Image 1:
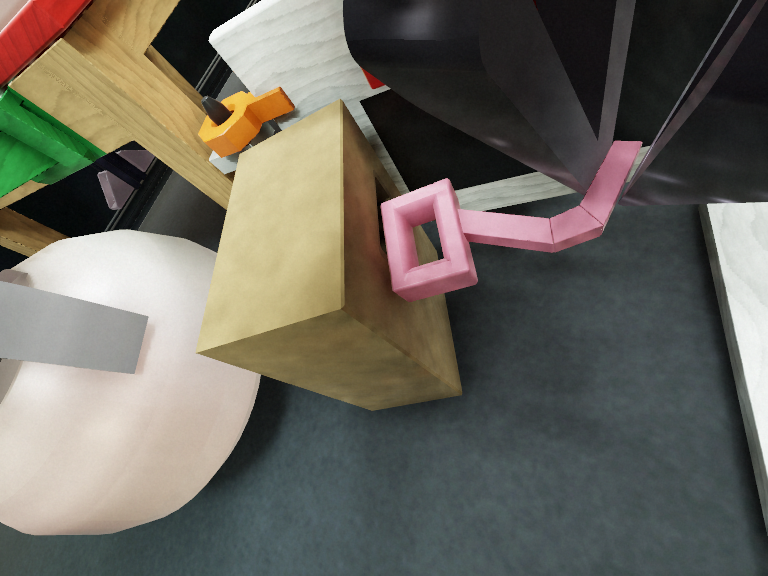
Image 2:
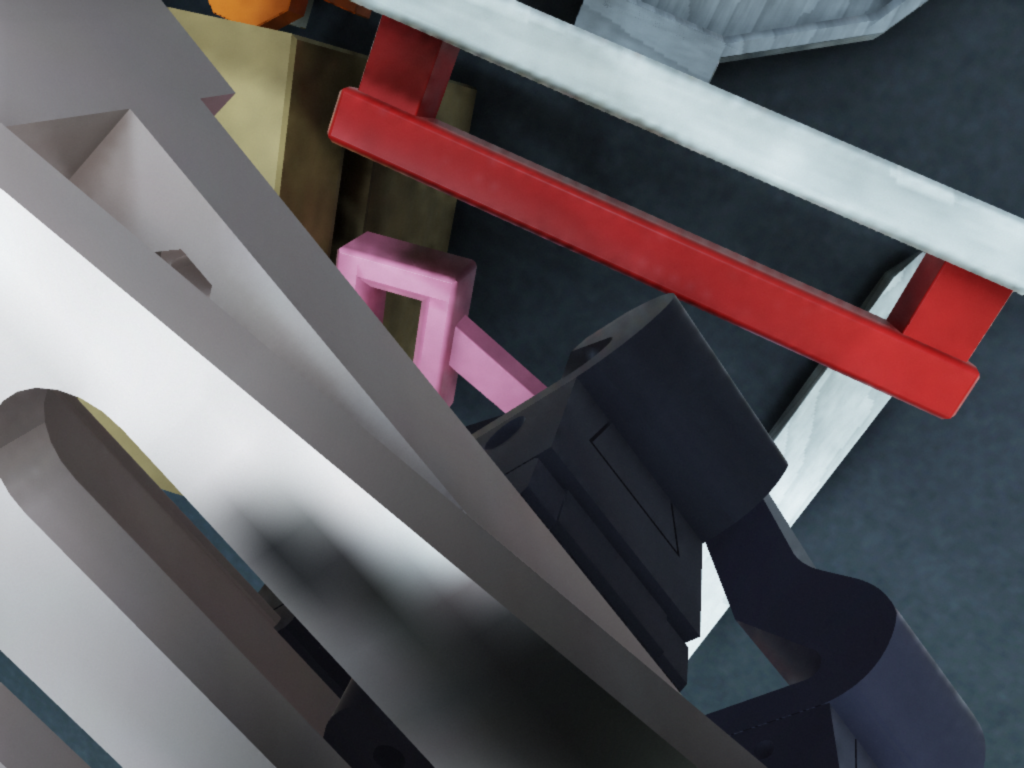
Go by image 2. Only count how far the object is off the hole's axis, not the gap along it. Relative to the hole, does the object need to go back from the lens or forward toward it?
Forward toward the lens, 2.4 mm.

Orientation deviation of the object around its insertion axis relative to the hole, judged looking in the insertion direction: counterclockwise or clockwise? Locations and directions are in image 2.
counterclockwise

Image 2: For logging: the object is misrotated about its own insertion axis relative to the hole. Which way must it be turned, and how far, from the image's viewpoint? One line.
clockwise 9 degrees

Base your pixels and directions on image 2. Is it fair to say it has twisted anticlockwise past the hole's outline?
Yes

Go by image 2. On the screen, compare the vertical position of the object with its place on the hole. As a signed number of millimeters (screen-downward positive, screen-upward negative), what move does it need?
-14.5 mm

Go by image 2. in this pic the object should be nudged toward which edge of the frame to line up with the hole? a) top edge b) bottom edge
a
